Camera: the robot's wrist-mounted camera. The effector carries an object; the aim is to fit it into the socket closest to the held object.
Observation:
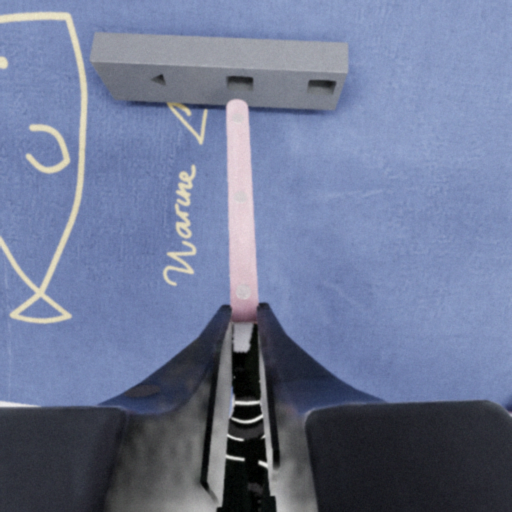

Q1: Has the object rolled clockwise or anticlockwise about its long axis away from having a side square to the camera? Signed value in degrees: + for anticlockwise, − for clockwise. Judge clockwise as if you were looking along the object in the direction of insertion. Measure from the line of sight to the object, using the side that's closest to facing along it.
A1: -3
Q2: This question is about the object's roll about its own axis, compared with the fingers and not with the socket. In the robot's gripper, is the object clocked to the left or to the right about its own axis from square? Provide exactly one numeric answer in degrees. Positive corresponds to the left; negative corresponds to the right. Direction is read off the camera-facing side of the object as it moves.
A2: -5
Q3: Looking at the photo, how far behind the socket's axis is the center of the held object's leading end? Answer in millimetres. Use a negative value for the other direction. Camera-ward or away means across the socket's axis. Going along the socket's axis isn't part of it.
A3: -8.4
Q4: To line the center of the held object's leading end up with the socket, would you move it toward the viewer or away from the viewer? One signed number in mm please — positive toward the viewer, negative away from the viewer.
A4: -8.4
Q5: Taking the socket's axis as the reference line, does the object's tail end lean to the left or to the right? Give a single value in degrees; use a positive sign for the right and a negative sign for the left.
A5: 5
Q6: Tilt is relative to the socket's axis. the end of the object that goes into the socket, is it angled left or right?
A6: left
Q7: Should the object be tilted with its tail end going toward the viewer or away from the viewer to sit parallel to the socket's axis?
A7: Away
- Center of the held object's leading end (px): (236, 104)
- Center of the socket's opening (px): (239, 83)
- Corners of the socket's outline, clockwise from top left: (225, 75), (253, 76), (253, 91), (227, 90)
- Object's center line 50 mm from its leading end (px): (239, 184)
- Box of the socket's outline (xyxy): [225, 75, 253, 91]
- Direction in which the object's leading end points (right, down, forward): [-0.05, -0.94, 0.34]
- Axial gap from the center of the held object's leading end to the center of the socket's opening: 19.4 mm
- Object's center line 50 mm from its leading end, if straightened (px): (229, 191)
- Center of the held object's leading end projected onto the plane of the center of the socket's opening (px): (239, 73)
